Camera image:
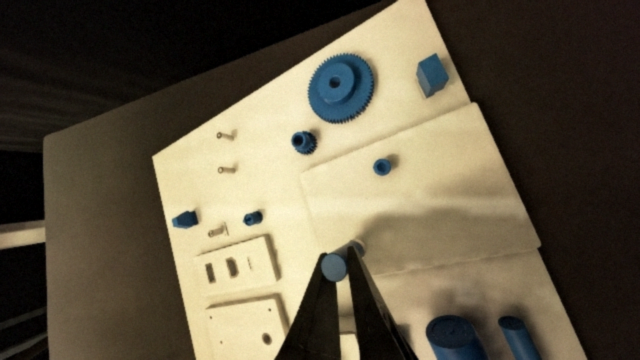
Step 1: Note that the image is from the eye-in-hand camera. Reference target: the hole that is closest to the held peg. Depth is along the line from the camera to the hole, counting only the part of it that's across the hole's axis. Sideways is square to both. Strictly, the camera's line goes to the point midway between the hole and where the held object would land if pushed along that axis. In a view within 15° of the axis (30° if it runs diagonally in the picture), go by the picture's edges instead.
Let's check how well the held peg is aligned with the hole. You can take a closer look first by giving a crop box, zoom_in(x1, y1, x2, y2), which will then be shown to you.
zoom_in(300, 210, 400, 310)
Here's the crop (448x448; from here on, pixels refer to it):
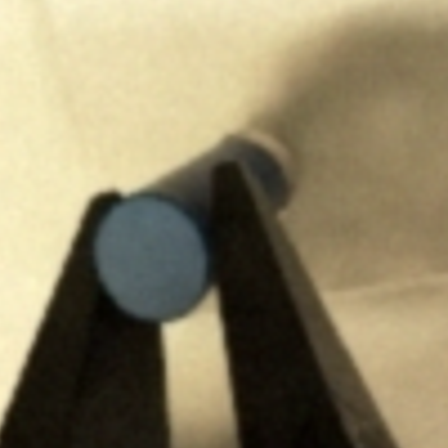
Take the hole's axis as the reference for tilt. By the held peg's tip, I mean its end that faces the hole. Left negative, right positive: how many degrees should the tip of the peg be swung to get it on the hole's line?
-6°
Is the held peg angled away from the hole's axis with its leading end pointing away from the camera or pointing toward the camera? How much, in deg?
5° away
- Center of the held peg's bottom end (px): [242, 183]
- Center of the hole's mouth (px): [252, 174]
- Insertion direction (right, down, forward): [0.36, 0.00, 0.93]
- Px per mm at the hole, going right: 5.5
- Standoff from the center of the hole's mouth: 10.3 mm
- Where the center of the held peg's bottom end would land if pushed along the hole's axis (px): [252, 165]
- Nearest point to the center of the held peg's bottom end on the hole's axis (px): [241, 193]
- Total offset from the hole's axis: 1.8 mm
